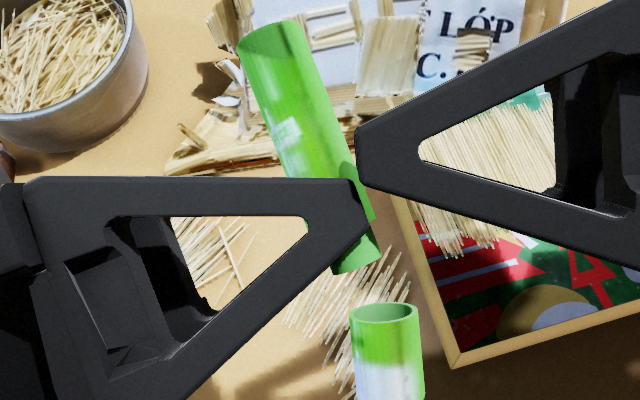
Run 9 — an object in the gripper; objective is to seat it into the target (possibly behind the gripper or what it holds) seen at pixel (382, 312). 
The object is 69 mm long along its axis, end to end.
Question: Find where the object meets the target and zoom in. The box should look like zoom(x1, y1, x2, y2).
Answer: zoom(110, 20, 490, 400)
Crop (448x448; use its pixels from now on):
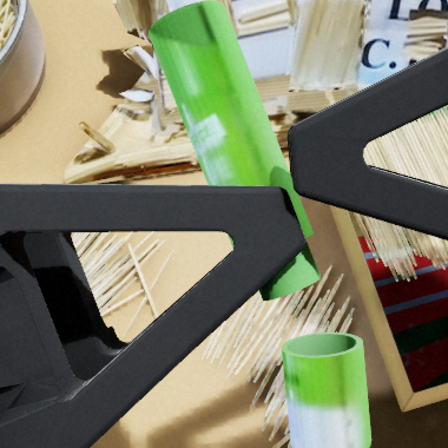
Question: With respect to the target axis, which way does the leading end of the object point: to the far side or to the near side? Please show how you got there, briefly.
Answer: If it were straight, the object would be seen about 77° from end-on
It's seen about 83° from end-on
Its tail end leans 83 - 77 = 6° to the far side, so its leading end points to the near side
=> near side
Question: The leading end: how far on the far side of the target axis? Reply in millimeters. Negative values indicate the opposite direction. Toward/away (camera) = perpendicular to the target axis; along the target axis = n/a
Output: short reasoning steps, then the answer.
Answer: Leading end at [292, 288], target at [321, 344]
Gap along the axis ≈ 13.0 mm
Pushed straight in, it lands at [297, 342]
Its miss has a component of 4.5 px to the far side
Scale that way ≈ 1.28 px/mm
Offset = 4.5 / 1.28 = 3.5 mm
=> 3.5
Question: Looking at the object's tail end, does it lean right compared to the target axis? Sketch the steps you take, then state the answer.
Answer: Leading end at [292, 288]
50 mm back along its center line: [213, 90]
If it were straight, that would be at [270, 74]
The difference has a component of 58.9 px left
At about 4.32 px/mm, that's 58.9 / 4.32 = 13.6 mm
Its tail end leans asin(13.6 / 50) = 16° that way, so its leading end points right
=> no
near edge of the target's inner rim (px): [323, 355]
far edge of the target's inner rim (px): [320, 334]
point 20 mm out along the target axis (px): [313, 259]
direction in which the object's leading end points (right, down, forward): [0.37, 0.93, 0.01]
